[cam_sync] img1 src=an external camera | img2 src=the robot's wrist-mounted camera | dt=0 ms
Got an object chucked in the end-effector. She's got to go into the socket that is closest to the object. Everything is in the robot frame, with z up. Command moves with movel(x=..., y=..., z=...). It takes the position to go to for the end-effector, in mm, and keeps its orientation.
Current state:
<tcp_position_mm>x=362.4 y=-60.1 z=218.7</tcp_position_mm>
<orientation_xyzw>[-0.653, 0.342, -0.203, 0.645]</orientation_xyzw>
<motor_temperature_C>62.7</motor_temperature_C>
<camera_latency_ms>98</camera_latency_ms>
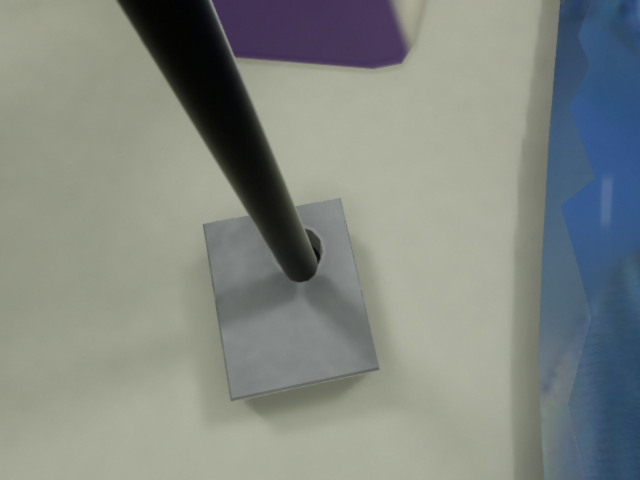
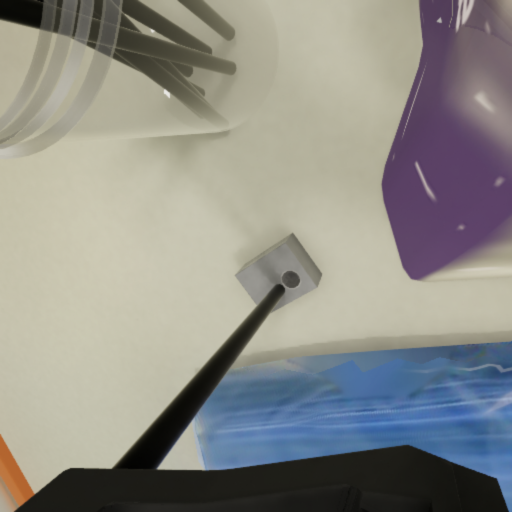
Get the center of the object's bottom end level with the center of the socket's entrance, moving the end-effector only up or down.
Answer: movel(x=362.4, y=-60.1, z=207.3)

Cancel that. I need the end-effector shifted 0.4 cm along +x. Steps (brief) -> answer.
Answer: Now at x=362.4 y=-60.1 z=218.7
Move by x=4.0 y=0.0 z=0.0
x: 362.4 + 4.0 = 366.4
y: -60.1 + 0.0 = -60.1
z: 218.7 + 0.0 = 218.7
So: movel(x=366.4, y=-60.1, z=218.7)
